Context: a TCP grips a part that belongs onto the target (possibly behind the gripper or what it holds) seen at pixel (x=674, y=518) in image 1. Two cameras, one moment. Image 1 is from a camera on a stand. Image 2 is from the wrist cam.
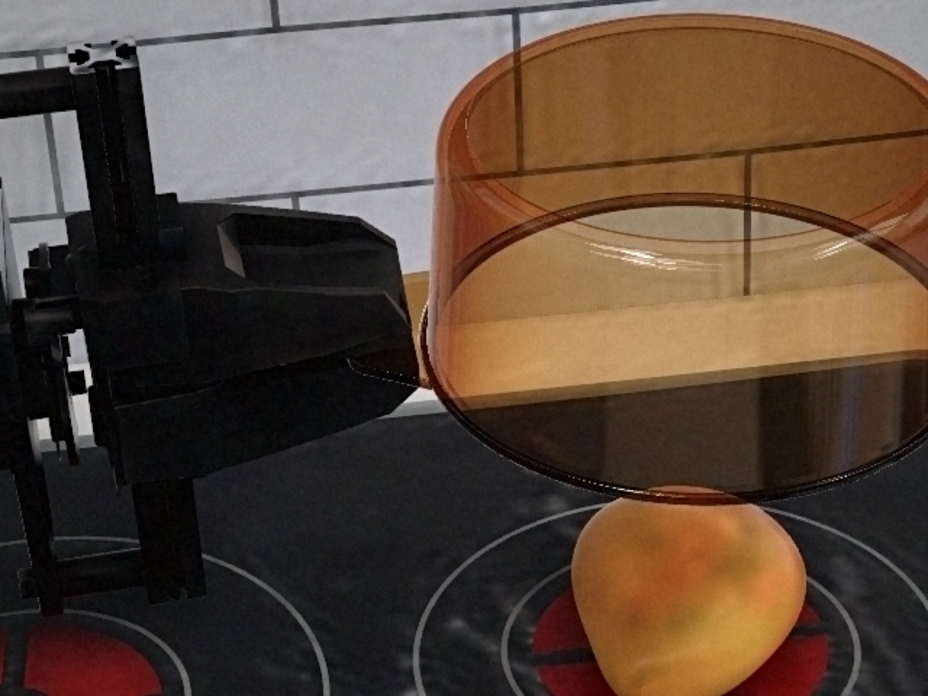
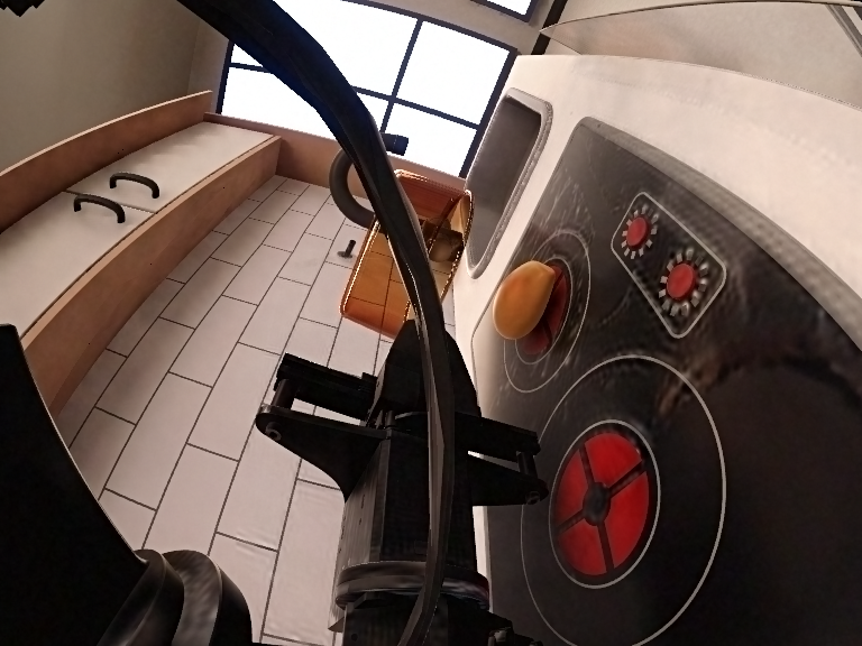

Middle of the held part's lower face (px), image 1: [693, 337]
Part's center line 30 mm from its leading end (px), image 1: [699, 169]
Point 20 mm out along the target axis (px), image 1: [673, 415]
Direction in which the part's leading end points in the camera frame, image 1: [0.03, 0.83, 0.56]
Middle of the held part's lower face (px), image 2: [436, 268]
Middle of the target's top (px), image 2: [498, 297]
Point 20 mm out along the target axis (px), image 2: [463, 286]
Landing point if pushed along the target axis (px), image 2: [501, 288]
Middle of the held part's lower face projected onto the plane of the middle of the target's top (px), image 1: [693, 530]

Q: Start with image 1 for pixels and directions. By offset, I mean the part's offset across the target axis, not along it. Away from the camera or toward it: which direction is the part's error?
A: Toward the camera.

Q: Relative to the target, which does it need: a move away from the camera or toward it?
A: away

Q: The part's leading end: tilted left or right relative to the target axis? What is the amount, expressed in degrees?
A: Left, 2°

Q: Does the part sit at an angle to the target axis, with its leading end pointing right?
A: No

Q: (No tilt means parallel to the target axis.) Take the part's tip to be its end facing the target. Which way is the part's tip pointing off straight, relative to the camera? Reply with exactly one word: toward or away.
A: away

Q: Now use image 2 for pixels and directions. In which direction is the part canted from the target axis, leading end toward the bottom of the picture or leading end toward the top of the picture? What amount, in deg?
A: Down, 5°

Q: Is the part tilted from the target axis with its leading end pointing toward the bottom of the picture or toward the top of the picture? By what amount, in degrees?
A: Down, 5°

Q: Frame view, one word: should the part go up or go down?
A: down
